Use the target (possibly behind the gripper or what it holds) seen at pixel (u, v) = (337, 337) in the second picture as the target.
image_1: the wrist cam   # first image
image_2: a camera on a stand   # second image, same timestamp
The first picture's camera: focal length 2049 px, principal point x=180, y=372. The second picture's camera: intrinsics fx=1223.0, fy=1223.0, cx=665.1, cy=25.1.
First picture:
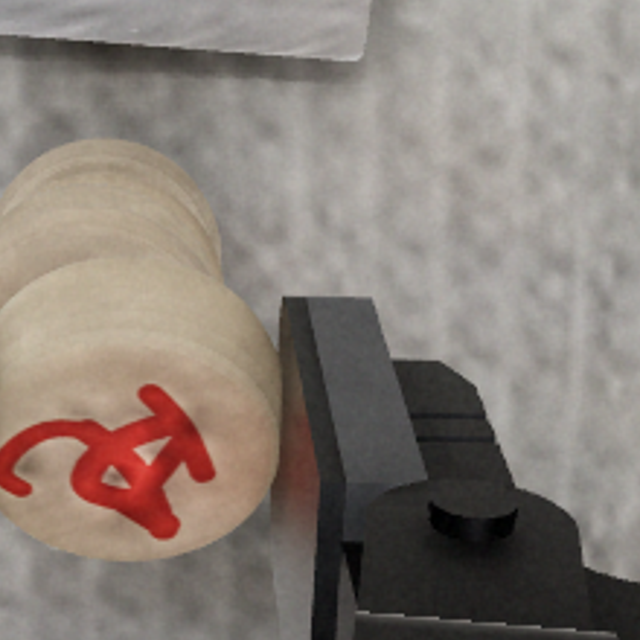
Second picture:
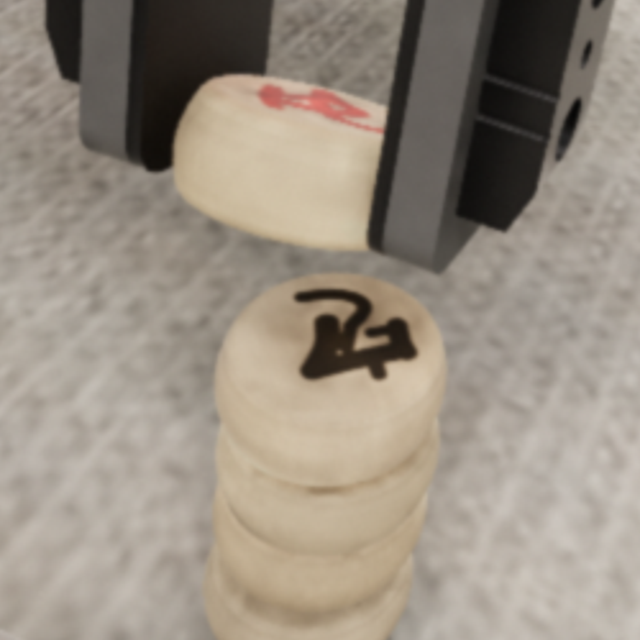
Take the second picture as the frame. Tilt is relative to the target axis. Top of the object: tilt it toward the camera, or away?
Toward
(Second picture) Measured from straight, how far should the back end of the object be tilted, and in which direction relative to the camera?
23°, toward the camera
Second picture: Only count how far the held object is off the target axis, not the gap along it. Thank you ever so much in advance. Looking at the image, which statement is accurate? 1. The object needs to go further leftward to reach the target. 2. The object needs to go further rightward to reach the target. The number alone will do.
2
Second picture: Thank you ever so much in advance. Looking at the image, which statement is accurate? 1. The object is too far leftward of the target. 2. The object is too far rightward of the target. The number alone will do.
1
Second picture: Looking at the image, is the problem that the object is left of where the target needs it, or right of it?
It's left of it.
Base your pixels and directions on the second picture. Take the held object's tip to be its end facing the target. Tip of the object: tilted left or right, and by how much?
Left by 10°
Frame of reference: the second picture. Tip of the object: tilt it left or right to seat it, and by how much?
Right by 10°
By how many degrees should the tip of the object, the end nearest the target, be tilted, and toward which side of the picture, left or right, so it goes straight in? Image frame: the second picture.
10° to the right
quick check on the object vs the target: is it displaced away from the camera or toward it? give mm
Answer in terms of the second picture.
toward the camera, 2.5 mm
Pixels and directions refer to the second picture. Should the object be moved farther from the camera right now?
Yes
